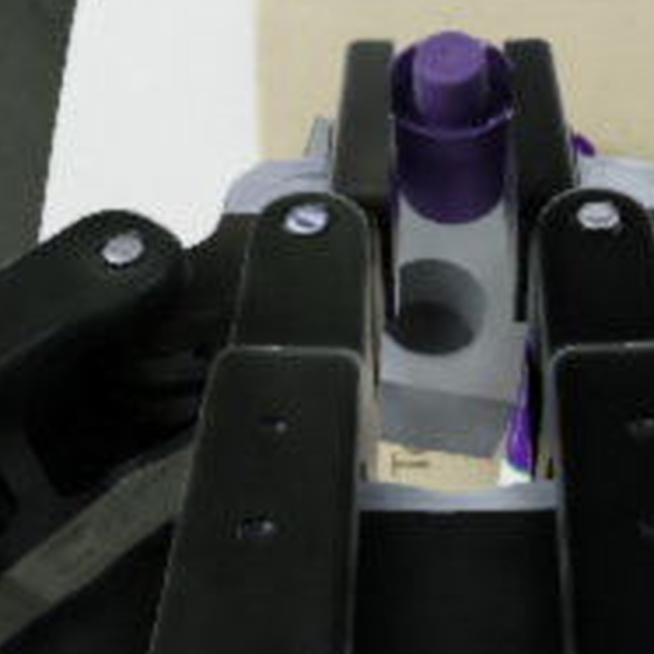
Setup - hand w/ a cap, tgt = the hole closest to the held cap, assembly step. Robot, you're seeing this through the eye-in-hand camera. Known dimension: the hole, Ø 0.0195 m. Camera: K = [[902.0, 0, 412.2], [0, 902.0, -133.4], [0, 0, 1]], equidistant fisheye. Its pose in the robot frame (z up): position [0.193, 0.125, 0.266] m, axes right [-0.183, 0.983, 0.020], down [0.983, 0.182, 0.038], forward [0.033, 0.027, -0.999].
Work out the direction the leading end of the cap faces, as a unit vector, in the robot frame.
[0.81, 0.21, -0.55]

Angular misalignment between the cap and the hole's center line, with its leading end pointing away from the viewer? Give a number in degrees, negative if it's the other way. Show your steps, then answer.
Leading end at [453, 182]
20 mm back along its center line: [451, 99]
If it were straight, that would be at [467, 98]
The difference has a component of 2.9 px toward the viewer
At about 5.59 px/mm, that's 2.9 / 5.59 = 0.5 mm
Its tail end leans asin(0.5 / 20) = 1° that way, so its leading end points away from the viewer
Answer: +1

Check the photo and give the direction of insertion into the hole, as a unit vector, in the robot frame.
[0.83, 0.10, -0.54]

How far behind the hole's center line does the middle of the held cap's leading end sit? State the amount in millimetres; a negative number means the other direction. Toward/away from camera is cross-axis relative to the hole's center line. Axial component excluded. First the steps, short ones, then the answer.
Leading end at [453, 182], hole at [431, 305]
Gap along the axis ≈ 30.8 mm
Pushed straight in, it lands at [435, 278]
Its miss has a component of 27.3 px away from the viewer
Scale that way ≈ 4.88 px/mm
Offset = 27.3 / 4.88 = 5.6 mm
Answer: +5.6
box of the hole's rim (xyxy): [375, 258, 488, 355]
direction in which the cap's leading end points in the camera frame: [0.04, 0.81, 0.58]
